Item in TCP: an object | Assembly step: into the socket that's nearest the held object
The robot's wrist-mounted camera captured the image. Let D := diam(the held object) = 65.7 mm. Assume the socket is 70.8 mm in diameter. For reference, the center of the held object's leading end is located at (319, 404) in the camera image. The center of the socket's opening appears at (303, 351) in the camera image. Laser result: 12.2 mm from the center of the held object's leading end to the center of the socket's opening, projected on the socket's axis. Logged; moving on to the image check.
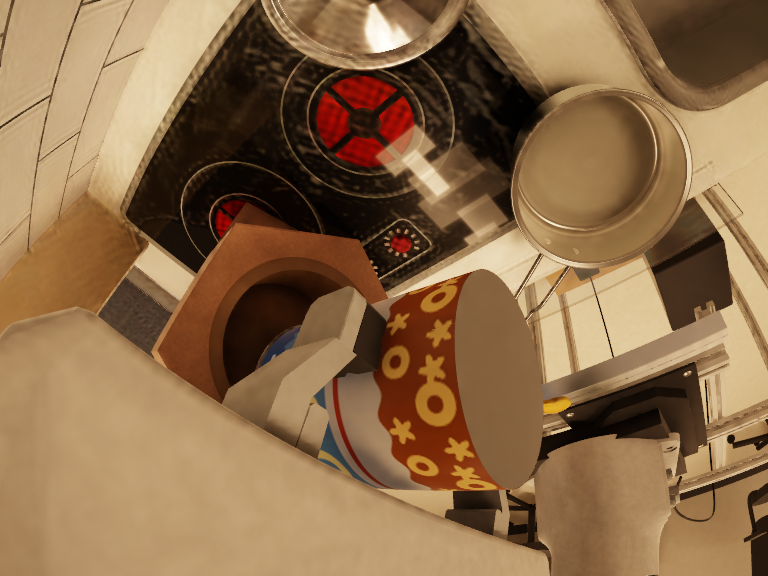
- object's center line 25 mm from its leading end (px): (365, 399)
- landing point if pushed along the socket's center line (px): (306, 401)

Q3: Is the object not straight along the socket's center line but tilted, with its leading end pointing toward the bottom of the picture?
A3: yes

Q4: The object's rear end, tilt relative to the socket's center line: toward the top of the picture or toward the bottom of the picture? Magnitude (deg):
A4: 10 deg up

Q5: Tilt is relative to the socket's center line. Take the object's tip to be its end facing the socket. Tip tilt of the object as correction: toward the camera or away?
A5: As correction, the tip should be tilted 15° away from the camera.
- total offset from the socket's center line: 21.7 mm
